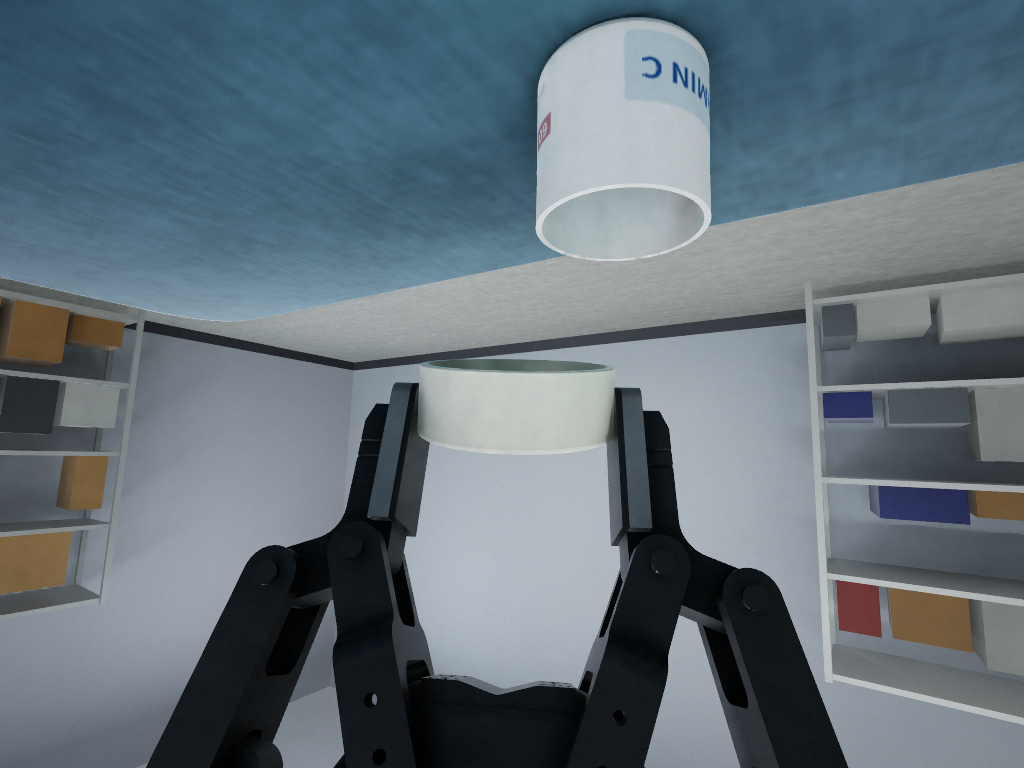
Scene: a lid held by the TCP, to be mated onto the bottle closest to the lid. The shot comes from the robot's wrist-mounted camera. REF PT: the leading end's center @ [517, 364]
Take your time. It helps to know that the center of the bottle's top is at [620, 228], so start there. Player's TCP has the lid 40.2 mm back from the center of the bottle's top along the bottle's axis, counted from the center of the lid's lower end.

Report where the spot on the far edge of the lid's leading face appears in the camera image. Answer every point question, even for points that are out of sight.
[525, 359]
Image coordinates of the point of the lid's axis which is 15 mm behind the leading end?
[516, 417]
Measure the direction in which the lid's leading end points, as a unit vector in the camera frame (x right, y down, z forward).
[0.02, -0.99, -0.10]
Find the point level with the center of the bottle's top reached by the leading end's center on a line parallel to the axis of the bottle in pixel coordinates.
[521, 226]
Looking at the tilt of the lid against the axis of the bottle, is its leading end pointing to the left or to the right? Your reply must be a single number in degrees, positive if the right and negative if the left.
1
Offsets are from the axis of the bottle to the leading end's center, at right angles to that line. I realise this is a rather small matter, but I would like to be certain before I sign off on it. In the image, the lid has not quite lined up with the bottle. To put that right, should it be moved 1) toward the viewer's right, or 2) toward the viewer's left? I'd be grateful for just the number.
1
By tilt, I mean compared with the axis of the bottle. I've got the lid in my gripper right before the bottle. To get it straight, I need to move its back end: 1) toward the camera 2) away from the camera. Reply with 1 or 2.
1
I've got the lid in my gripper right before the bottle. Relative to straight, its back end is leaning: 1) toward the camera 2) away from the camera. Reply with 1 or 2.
2
